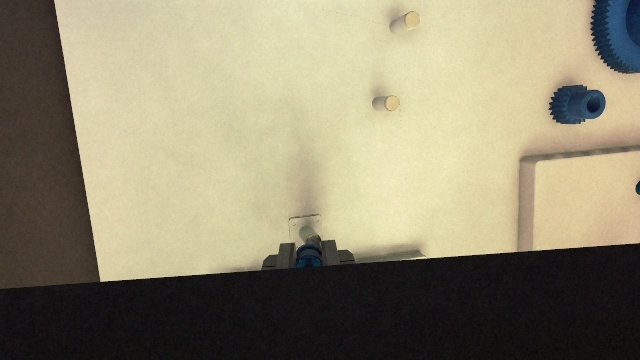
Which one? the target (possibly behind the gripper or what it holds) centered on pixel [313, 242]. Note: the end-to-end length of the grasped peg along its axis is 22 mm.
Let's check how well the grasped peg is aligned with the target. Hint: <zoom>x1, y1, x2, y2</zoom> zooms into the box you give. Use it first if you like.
<zoom>270, 220, 370, 320</zoom>
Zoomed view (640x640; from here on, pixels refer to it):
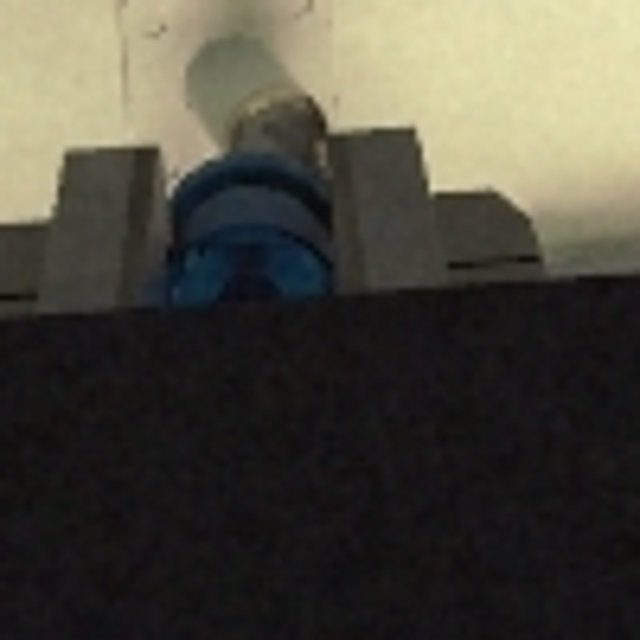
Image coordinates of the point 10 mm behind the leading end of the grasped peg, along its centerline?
(251, 287)
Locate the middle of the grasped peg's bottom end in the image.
(252, 235)
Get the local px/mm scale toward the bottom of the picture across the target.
12.7
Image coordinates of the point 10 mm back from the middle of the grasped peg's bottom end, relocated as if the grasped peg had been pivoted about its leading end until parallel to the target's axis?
(283, 283)
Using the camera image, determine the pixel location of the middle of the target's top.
(278, 142)
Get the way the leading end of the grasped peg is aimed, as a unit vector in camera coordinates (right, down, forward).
[-0.02, -0.19, 0.98]
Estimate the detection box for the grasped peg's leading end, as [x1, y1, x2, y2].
[158, 148, 346, 322]
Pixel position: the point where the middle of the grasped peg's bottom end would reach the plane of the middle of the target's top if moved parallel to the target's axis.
(243, 221)
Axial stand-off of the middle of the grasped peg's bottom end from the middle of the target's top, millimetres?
3 mm
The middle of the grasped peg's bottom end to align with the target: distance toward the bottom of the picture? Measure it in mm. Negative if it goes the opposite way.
-6
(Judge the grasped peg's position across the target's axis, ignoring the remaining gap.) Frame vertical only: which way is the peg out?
Toward the bottom
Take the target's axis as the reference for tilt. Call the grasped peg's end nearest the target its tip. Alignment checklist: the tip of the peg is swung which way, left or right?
right
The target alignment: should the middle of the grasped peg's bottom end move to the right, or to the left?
right
